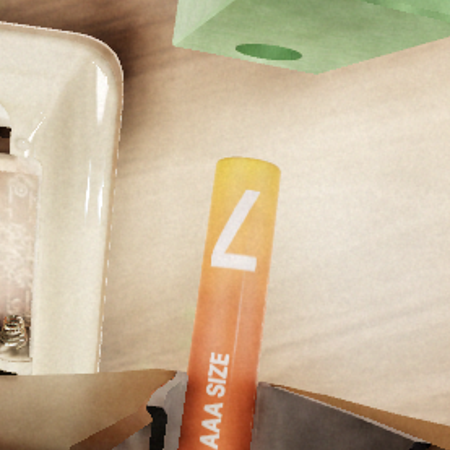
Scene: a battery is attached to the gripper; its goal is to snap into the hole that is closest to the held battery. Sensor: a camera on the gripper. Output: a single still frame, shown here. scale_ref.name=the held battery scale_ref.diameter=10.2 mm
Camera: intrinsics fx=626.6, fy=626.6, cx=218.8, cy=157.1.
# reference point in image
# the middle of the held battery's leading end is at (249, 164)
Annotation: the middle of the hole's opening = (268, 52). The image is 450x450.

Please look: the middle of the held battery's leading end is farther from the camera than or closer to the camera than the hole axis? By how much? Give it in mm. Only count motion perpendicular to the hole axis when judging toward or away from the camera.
2.9 mm closer
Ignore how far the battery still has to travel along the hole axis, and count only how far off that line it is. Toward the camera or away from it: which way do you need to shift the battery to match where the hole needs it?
Away
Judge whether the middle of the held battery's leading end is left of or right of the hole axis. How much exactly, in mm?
0.7 mm left
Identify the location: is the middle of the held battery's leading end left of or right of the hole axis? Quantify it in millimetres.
0.7 mm left
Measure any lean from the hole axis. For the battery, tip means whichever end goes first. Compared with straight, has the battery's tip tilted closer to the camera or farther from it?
Farther from the camera.
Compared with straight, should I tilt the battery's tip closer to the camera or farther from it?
Closer to the camera.
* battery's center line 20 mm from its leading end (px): (232, 295)
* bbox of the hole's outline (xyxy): [234, 43, 302, 60]
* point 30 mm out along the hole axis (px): (243, 238)
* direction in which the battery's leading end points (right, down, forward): [0.13, -0.96, 0.24]
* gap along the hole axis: 18.4 mm
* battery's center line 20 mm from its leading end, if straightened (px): (231, 293)
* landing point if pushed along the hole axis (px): (264, 47)
